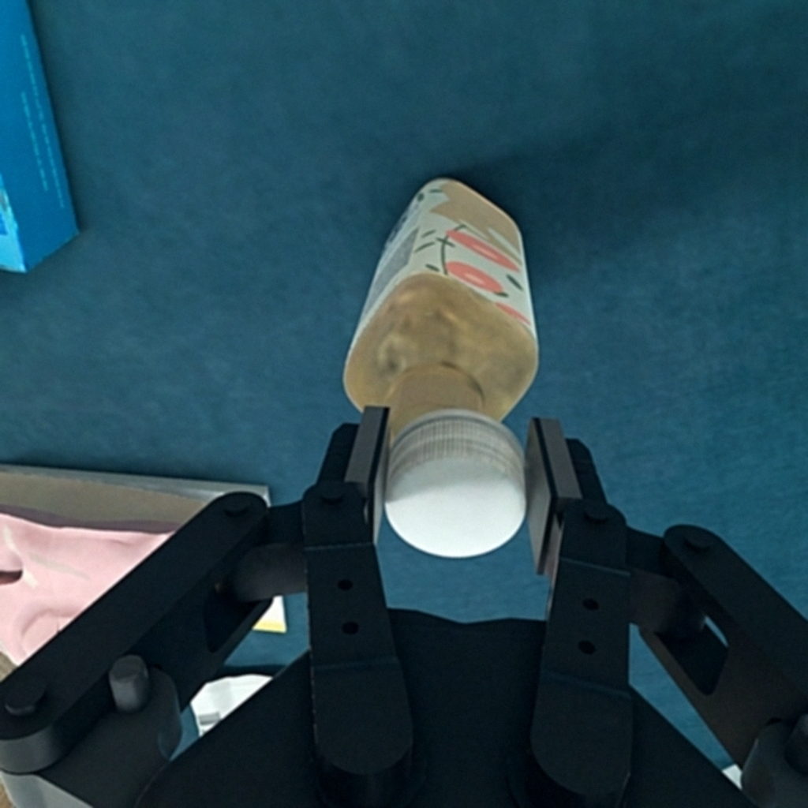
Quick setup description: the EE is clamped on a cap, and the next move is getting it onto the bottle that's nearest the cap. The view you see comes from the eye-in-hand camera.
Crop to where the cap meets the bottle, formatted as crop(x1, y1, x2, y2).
crop(310, 290, 590, 570)
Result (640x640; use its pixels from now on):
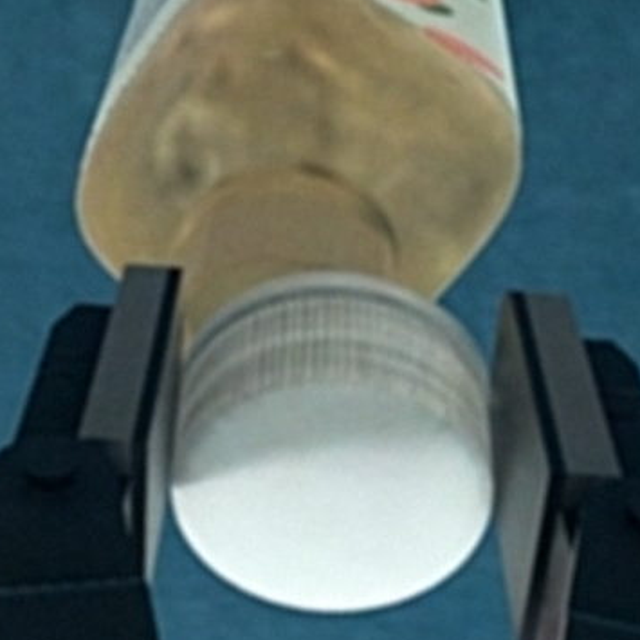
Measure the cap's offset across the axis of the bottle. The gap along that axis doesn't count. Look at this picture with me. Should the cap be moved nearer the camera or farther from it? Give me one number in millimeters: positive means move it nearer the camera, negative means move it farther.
-4.0 mm
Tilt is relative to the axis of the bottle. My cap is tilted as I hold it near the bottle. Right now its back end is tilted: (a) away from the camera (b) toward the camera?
a
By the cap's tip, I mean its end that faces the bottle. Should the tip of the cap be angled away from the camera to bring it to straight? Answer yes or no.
yes
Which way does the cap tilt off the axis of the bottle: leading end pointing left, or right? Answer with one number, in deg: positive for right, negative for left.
-1
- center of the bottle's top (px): (276, 357)
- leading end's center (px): (332, 396)
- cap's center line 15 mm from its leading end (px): (330, 481)
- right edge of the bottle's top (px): (401, 367)
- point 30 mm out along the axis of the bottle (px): (261, 513)
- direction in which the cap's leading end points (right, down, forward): [0.07, -0.57, 0.82]
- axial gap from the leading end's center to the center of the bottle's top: 12.5 mm
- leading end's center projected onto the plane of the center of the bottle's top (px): (334, 337)
